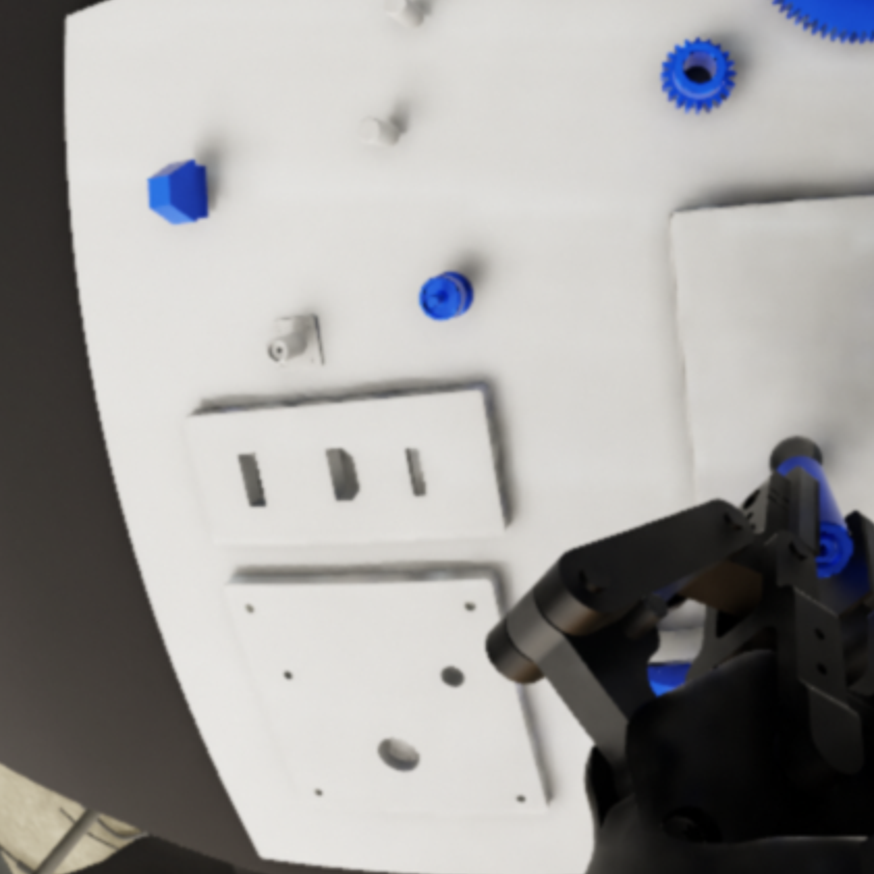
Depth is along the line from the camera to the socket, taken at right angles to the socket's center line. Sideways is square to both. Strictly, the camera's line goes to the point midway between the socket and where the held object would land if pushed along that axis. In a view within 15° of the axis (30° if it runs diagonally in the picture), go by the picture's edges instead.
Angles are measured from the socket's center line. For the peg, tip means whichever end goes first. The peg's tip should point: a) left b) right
a
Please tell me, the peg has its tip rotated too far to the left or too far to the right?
Too far to the right.
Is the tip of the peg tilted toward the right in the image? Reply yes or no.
yes
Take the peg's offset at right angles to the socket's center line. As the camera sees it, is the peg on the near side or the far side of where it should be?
the far side
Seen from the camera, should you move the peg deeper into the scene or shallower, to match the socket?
Shallower
